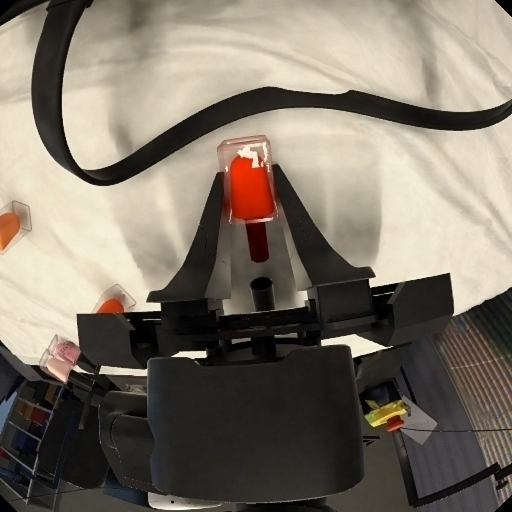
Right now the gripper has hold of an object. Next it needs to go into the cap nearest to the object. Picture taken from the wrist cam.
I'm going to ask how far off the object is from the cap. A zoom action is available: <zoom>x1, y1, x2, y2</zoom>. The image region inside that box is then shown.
<zoom>190, 170, 340, 320</zoom>
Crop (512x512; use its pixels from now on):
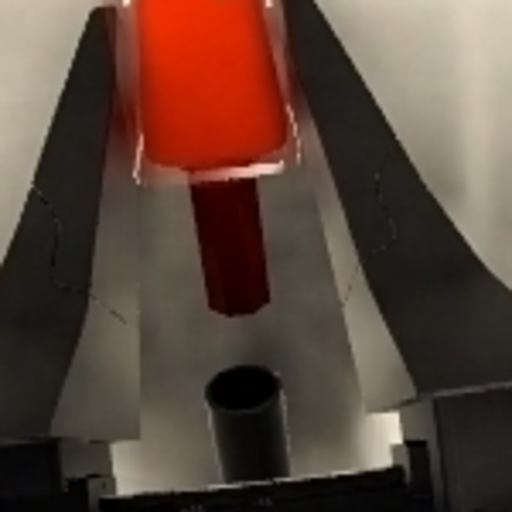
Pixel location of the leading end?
[239, 297]
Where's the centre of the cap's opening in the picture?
[243, 388]
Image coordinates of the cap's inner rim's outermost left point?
[210, 393]
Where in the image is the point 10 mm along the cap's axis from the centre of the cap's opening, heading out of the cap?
[237, 351]
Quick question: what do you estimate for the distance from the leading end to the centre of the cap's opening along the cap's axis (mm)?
24 mm
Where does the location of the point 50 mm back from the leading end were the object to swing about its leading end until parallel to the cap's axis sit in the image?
[202, 51]
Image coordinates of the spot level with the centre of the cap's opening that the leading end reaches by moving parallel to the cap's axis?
[253, 392]
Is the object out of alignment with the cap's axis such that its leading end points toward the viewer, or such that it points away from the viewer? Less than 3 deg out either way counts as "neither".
neither
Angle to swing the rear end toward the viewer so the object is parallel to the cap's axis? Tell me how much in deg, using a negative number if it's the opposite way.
-1
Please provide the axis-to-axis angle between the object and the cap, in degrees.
1 deg
